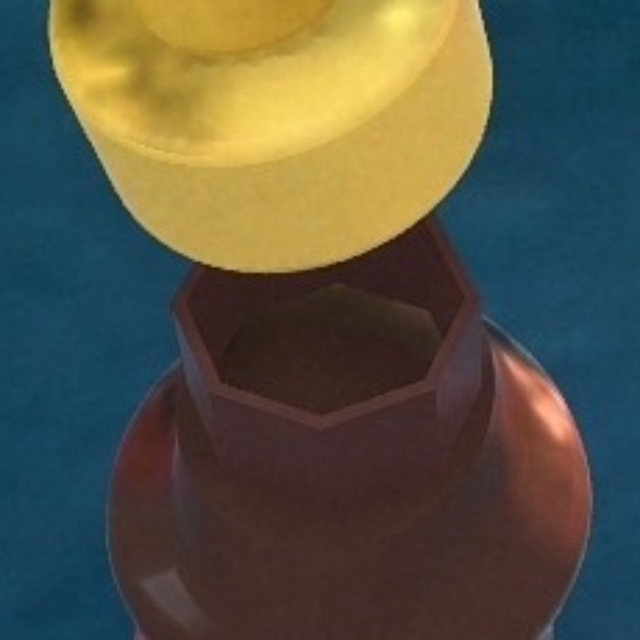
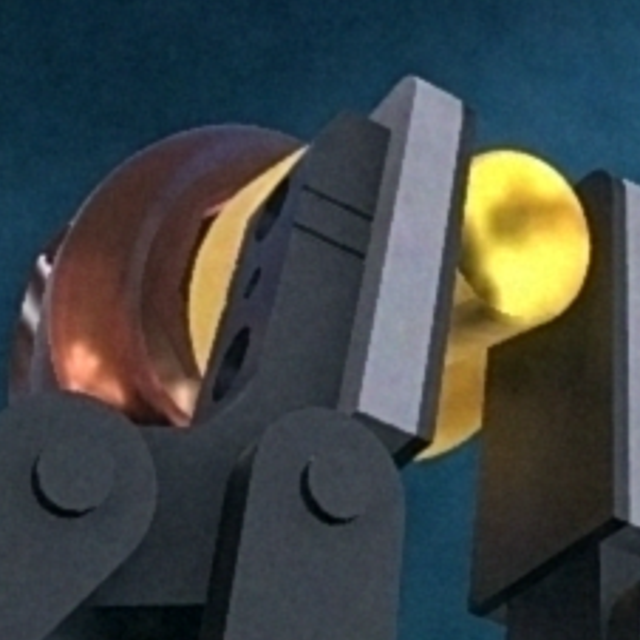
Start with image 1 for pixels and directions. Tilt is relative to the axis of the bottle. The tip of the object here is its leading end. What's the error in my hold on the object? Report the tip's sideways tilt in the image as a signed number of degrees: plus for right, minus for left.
9.3°

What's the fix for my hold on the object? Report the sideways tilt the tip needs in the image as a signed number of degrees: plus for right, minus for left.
-9.3°

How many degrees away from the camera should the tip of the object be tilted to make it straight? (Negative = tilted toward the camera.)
-2.5°

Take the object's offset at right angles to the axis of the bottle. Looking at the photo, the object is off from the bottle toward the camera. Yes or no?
No

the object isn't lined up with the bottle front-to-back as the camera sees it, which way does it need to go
forward, toward the camera

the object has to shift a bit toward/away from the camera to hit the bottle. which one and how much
toward, 5.7 mm
